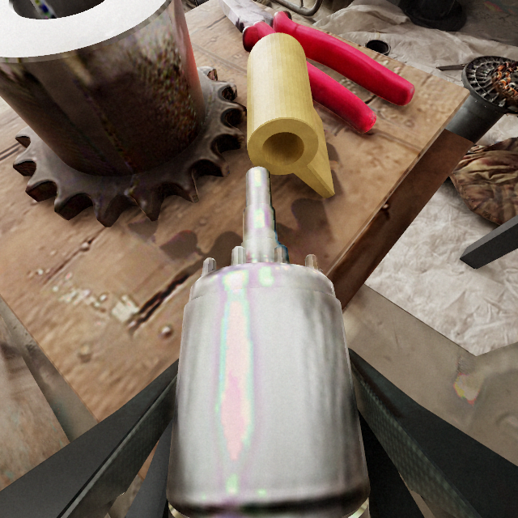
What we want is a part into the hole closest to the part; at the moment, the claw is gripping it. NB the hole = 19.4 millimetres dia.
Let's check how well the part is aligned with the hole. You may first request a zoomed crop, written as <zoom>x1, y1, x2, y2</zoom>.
<zoom>170, 100, 380, 310</zoom>
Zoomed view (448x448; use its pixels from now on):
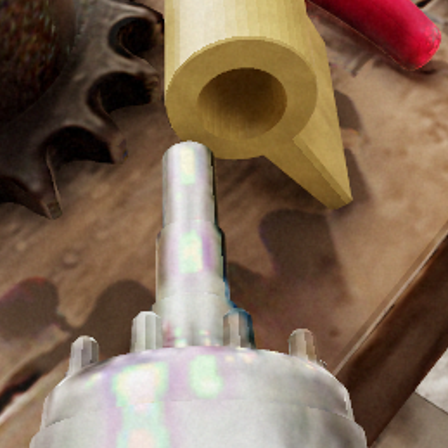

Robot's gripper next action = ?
Move the part 11.8 mm to the right and 3.6 mm nearer to the camera. Then push it straight in.

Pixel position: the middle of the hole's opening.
(241, 106)

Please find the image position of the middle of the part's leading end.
(188, 158)

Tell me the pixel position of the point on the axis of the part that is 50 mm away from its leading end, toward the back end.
(195, 376)

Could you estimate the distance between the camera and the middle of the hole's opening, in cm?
12.8 cm

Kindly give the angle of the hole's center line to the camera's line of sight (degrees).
43°

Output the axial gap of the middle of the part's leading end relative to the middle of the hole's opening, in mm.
9.8 mm

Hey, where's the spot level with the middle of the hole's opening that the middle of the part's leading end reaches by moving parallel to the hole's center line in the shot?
(187, 123)

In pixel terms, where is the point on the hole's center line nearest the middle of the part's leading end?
(243, 141)

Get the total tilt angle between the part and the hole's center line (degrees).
1°
